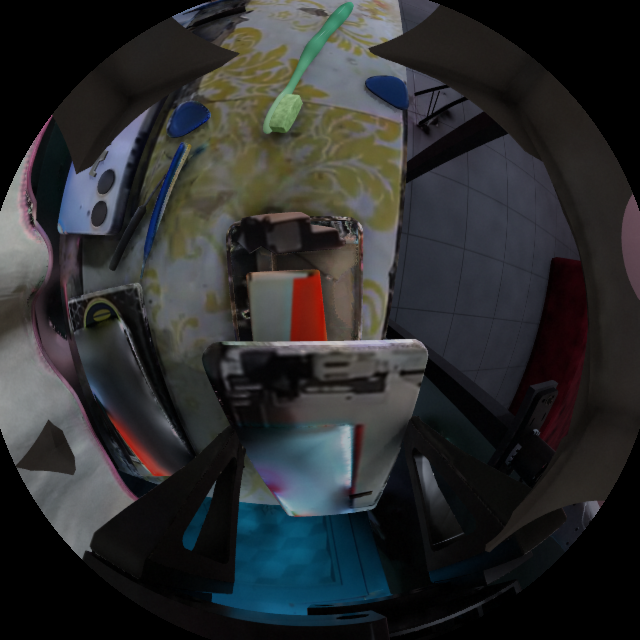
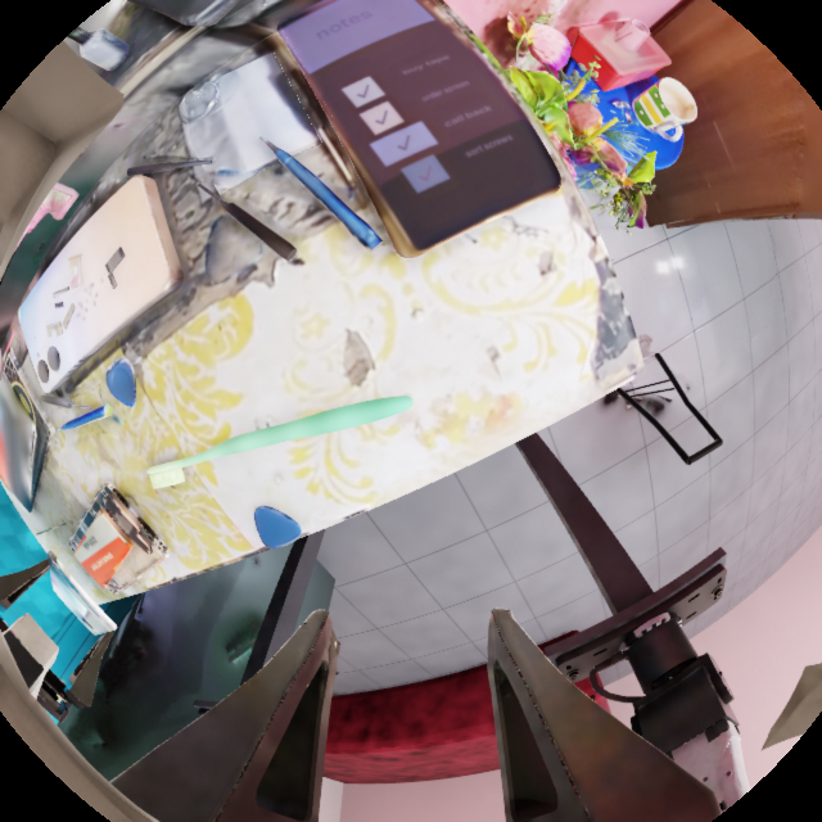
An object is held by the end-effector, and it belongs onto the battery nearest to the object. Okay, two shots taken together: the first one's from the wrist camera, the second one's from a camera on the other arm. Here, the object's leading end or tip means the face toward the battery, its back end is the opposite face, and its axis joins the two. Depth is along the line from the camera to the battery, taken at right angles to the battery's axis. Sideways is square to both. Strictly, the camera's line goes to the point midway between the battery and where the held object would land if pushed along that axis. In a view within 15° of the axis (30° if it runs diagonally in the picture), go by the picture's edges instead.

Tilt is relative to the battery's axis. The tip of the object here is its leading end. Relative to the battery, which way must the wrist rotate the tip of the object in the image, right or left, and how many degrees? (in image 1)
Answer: Left, 3 degrees
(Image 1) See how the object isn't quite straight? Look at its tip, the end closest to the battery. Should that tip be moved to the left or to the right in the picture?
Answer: Left
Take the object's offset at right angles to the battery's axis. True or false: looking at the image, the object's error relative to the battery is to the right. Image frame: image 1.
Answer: True
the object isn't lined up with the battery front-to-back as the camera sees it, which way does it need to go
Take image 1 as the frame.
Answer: forward, toward the camera
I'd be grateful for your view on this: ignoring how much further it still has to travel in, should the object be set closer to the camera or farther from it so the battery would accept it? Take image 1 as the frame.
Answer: closer
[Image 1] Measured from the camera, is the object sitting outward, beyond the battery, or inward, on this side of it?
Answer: Outward
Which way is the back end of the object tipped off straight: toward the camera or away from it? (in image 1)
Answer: The back end is tipped away from the camera.
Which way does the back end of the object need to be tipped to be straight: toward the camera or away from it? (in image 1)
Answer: The back end needs to be tipped toward the camera.
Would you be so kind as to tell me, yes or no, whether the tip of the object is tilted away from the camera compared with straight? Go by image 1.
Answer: No
